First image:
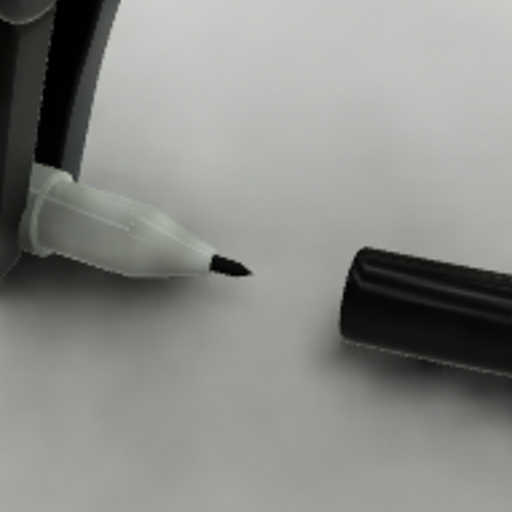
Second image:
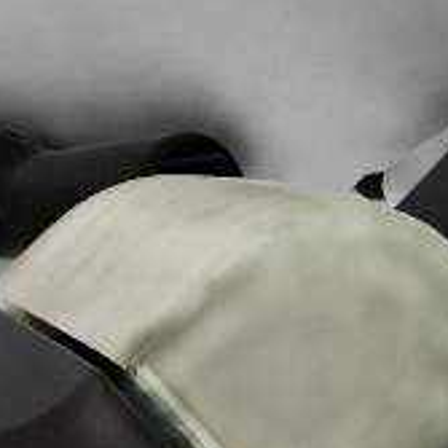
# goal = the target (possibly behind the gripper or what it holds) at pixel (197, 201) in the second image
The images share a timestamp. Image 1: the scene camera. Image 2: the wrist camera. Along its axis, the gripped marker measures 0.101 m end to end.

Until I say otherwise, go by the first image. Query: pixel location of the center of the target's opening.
(352, 293)

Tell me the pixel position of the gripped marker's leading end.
(254, 274)

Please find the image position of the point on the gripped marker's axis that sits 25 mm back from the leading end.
(59, 215)

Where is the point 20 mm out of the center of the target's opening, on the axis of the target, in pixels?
(179, 252)

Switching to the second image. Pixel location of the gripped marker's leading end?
(351, 188)

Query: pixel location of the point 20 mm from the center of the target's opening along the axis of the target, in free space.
(405, 180)

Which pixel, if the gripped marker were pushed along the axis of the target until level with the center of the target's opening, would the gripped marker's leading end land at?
(233, 200)

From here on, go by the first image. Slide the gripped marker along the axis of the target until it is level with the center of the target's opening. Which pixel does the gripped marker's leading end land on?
(358, 298)

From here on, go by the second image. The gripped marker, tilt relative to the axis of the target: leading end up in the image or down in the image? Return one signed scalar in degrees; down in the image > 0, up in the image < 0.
-1

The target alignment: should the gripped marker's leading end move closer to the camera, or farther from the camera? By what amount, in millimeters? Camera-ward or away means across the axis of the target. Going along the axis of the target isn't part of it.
closer, 3.4 mm

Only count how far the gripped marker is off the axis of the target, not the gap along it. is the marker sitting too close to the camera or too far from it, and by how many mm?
too far from the camera, 3.4 mm
